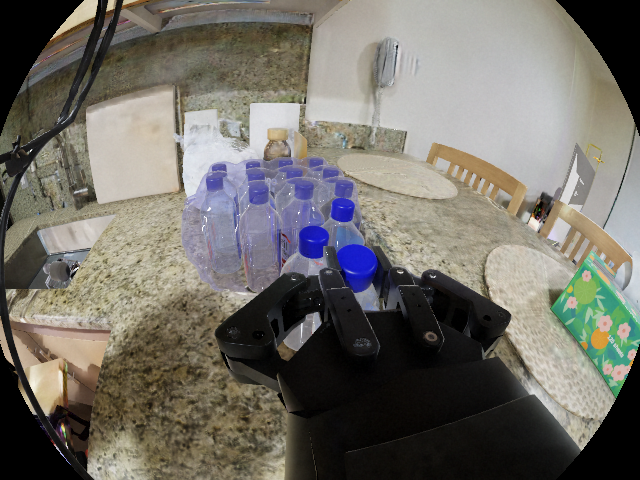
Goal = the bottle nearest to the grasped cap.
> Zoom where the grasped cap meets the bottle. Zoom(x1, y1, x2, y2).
zoom(290, 200, 390, 300)
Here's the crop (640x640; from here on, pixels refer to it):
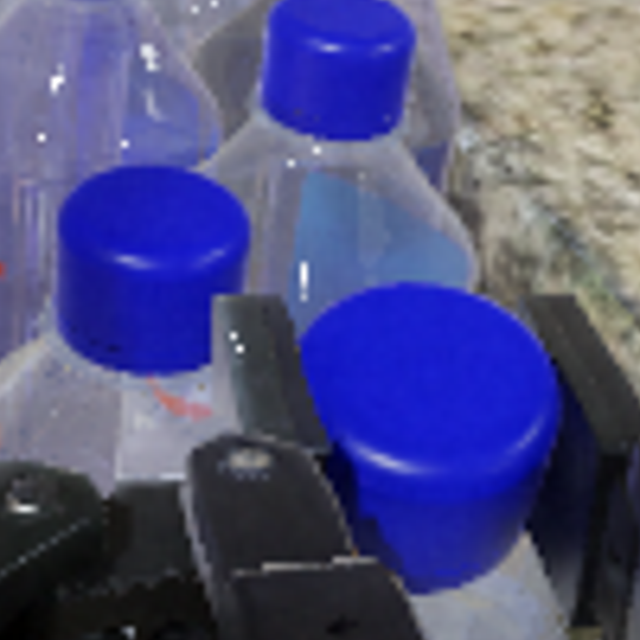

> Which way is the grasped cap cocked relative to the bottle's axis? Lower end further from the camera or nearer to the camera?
further

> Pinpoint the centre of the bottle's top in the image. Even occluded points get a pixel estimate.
[479, 544]

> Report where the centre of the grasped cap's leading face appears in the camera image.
[402, 487]

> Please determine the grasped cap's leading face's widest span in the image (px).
258

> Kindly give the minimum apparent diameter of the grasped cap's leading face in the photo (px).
206

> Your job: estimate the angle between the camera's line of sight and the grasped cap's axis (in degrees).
37

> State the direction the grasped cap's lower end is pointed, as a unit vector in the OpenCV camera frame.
[-0.03, 0.71, 0.71]

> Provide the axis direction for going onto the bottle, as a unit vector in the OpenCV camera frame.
[-0.09, 0.82, 0.56]

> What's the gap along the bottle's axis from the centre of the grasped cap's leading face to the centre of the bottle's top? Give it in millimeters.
7 mm

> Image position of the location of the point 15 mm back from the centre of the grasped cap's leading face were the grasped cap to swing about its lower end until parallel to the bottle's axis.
[427, 384]

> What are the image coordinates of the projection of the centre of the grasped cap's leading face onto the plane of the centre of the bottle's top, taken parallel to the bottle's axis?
[391, 533]
